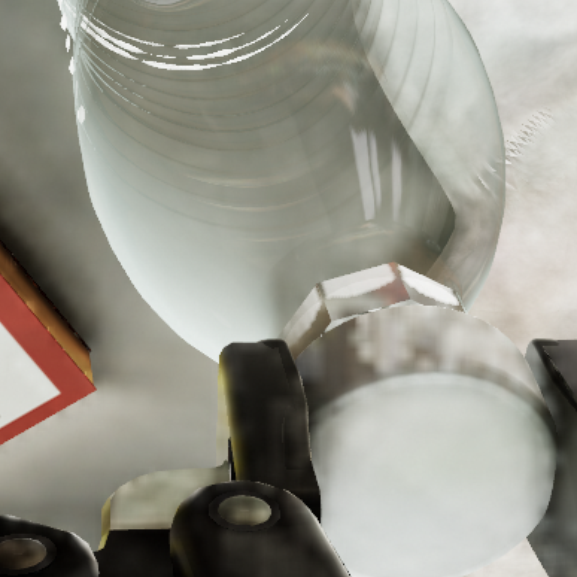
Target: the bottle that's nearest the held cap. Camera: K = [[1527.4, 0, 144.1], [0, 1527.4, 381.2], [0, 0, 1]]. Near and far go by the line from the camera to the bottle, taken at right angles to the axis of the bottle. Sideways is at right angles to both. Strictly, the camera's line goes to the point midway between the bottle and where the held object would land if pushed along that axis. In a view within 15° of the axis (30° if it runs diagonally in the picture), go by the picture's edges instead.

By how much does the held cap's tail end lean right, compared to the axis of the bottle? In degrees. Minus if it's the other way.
-3

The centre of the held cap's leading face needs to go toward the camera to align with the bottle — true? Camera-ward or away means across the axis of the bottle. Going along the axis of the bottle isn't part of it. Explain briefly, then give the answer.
Leading end at (401, 419), bottle at (385, 385)
Gap along the axis ≈ 16.2 mm
Pushed straight on, it lands at (368, 335)
Its miss has a component of 52.3 px toward the camera
Scale that way ≈ 6.53 px/mm
Offset = 52.3 / 6.53 = 8.0 mm
=> no

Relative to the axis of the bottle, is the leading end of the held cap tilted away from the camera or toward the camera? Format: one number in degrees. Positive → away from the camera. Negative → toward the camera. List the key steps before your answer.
If it were straight, the held cap would be seen about 41° from end-on
It's seen about 36° from end-on
Its tail end leans 41 - 36 = 5° toward the camera, so its leading end points away from the camera
=> 5

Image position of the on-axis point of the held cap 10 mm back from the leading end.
(418, 474)

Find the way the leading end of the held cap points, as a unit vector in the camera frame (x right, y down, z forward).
[-0.03, -0.55, 0.84]

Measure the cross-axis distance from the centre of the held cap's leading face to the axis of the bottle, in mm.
8.0 mm
